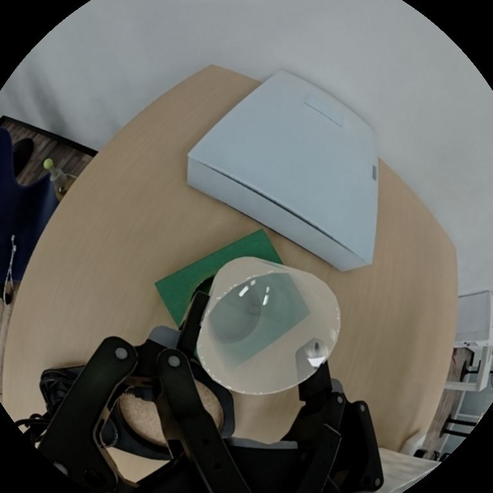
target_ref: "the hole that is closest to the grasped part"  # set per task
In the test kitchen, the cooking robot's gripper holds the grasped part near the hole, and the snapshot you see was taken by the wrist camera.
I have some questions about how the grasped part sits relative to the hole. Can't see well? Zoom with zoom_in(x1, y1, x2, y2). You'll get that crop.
zoom_in(140, 160, 340, 360)
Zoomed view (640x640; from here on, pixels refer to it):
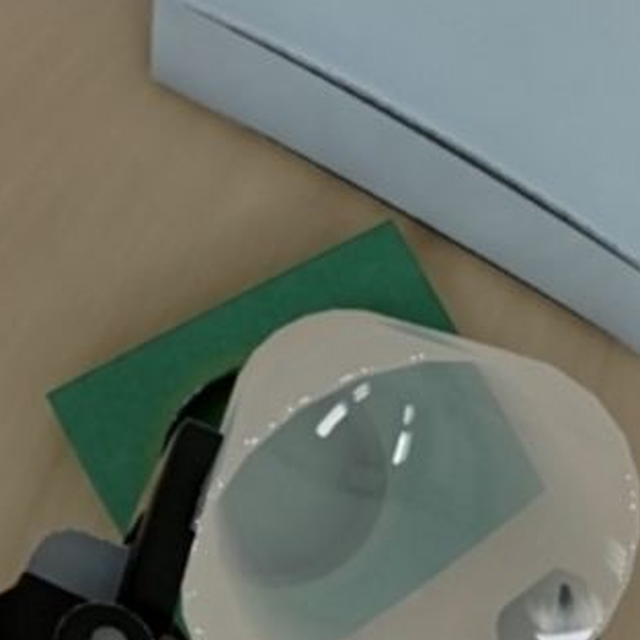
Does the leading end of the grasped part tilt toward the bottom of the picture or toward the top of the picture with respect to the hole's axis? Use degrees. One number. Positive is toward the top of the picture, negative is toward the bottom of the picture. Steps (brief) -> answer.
Leading end at [342, 421]
50 mm back along its center line: [386, 502]
If it were straight, that would be at [415, 407]
The difference has a component of 94.3 px toward the bottom of the picture
At about 5.19 px/mm, that's 94.3 / 5.19 = 18.2 mm
Its back end leans asin(18.2 / 50) = 21° that way, so its leading end points toward the top of the picture
So: 21
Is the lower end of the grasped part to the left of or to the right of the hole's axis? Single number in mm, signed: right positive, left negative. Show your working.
Leading end at [342, 421], hole at [277, 475]
Gap along the axis ≈ 17.7 mm
Pushed straight in, it lands at [325, 424]
Its miss has a component of 48.0 px right
Scale that way ≈ 3.42 px/mm
Offset = 48.0 / 3.42 = 14.0 mm
So: 14.0
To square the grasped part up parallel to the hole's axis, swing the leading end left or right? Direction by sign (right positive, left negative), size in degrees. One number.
-5
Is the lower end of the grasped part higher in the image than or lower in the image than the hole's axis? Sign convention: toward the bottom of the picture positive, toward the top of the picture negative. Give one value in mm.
-14.8
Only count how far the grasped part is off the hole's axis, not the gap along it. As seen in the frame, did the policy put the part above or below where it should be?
Above
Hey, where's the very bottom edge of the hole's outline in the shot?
[277, 589]
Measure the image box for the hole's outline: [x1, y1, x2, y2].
[160, 360, 387, 588]
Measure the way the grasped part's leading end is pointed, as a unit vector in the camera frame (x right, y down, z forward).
[-0.17, -0.10, 0.98]
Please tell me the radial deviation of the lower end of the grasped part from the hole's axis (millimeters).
20.4
